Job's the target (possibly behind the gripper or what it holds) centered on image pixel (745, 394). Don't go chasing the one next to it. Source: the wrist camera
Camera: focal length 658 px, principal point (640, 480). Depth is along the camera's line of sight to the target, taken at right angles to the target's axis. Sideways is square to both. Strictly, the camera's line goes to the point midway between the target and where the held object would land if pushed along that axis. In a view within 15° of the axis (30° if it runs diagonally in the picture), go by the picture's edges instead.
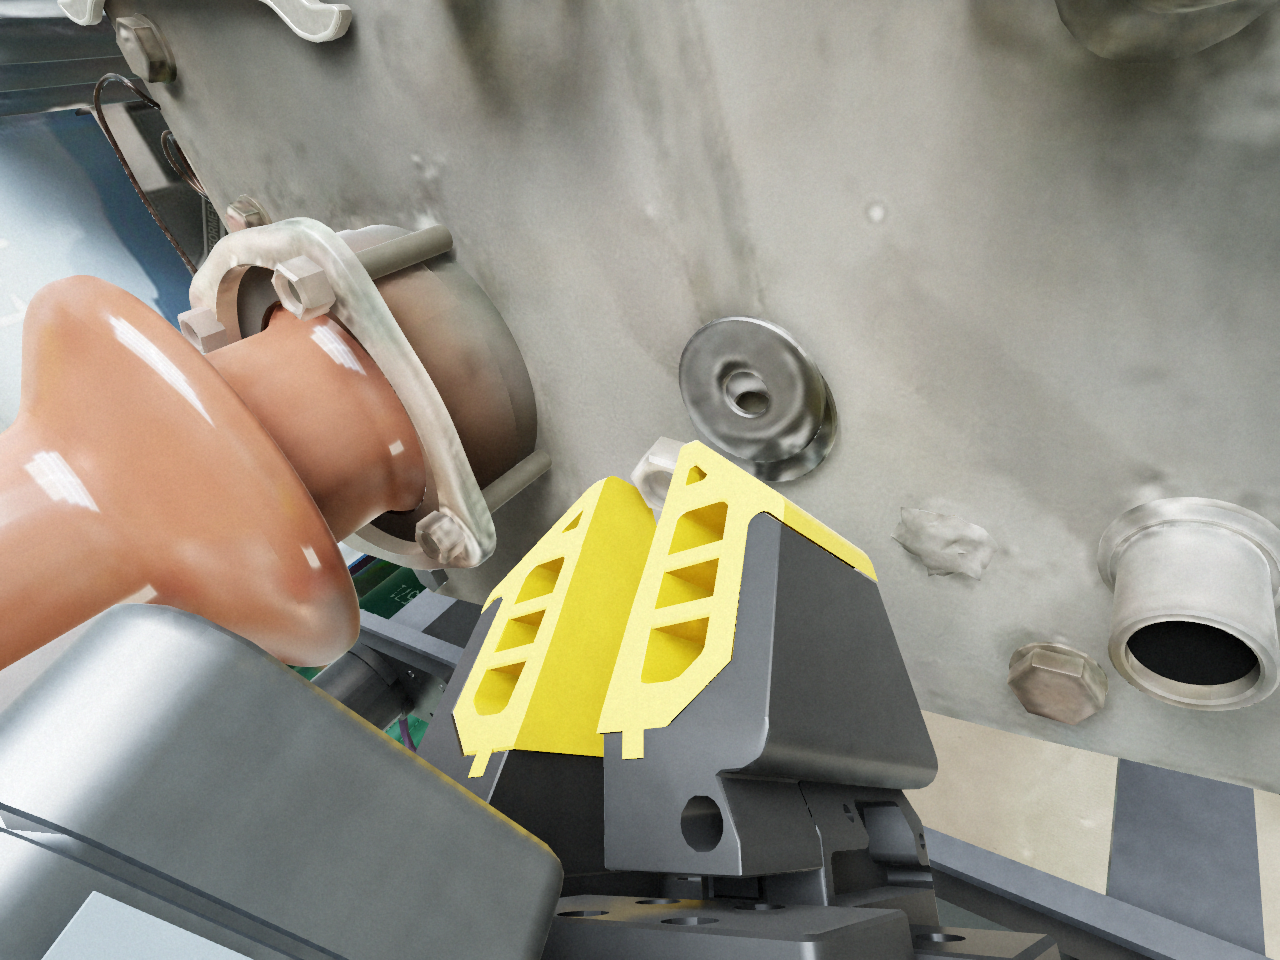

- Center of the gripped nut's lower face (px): (678, 468)
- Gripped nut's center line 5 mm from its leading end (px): (670, 482)
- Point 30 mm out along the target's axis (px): (691, 448)
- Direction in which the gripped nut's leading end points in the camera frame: [0.40, -0.63, 0.67]
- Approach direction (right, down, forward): [0.55, -0.52, 0.65]
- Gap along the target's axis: 45.0 mm
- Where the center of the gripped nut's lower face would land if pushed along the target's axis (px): (765, 381)
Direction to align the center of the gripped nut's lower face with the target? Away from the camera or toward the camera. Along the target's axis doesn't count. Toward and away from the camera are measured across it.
Away
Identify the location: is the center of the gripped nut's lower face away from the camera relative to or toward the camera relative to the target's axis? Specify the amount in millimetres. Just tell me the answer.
Toward, 7.6 mm
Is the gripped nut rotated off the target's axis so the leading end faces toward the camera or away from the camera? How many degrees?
Away, 2°
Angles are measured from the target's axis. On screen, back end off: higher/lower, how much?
Lower, 10°
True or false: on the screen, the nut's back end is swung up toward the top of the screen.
False
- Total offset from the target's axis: 7.7 mm
